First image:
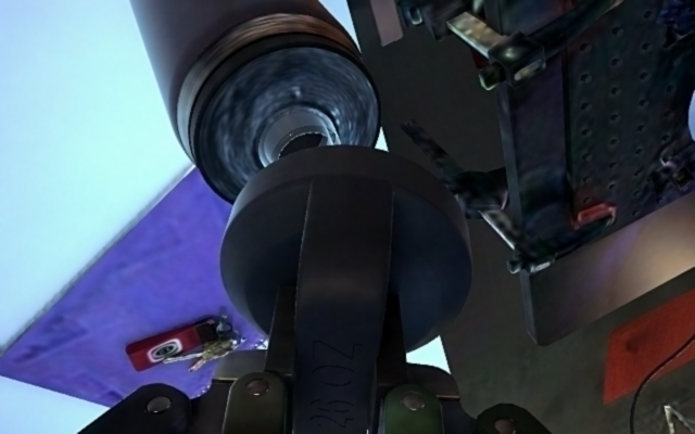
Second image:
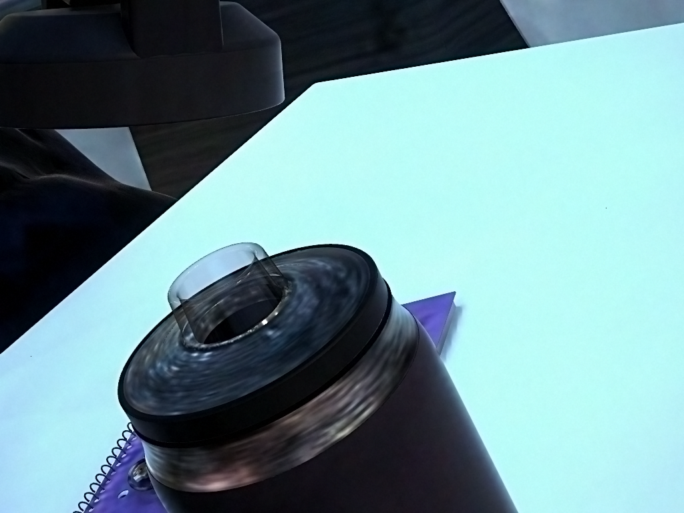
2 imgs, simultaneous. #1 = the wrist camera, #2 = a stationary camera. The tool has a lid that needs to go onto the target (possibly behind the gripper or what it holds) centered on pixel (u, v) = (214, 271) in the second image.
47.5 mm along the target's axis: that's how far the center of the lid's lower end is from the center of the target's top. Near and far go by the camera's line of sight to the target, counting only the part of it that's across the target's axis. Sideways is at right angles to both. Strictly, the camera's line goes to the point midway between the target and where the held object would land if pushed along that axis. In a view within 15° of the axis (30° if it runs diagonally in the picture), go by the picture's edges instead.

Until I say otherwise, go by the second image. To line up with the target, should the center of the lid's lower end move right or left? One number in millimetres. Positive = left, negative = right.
2.2
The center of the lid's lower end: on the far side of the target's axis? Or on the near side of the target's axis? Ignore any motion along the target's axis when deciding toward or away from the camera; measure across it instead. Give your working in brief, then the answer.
The second image: leading end at (131, 108), target at (214, 271)
The first image: leading end at (347, 246), target at (307, 160)
Let g be the gap along the axis, d the offset away from the second image's camera, and s the offset to the right in the second image
s ≈ 2.2 mm
In the second image it looks 45.1 mm out along the axis: 0.93 g + 0.37 d = 45.1
In the first image it looks -3.2 mm across the axis (right is positive): -0.66 d - 0.75 s = -3.2
Solving: g = 47.6 mm, d = 2.3 mm
=> Far side
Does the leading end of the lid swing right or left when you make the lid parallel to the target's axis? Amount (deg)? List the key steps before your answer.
Leading end at (131, 108)
20 mm back along its center line: (125, 25)
If it were straight, that would be at (91, 36)
The difference has a component of 34.6 px right
At about 4.15 px/mm, that's 34.6 / 4.15 = 8.3 mm
Its tail end leans asin(8.3 / 20) = 25° that way, so its leading end points left
=> Right, 25°
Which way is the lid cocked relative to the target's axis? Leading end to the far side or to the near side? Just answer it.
Near side
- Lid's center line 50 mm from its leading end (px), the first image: (334, 376)
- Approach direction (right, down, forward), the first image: [-0.37, -0.60, 0.71]
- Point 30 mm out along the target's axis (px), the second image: (159, 174)
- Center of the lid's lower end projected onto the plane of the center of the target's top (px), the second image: (220, 264)
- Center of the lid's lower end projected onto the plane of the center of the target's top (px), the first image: (300, 165)
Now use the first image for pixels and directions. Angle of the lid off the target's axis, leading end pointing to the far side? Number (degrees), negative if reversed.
12
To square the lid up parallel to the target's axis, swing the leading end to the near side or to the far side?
Near side
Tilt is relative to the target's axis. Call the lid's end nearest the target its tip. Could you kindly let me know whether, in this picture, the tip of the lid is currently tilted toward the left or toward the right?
The tip is tilted toward the right.
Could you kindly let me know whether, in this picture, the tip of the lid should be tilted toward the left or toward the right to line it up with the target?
The tip should be tilted toward the left.
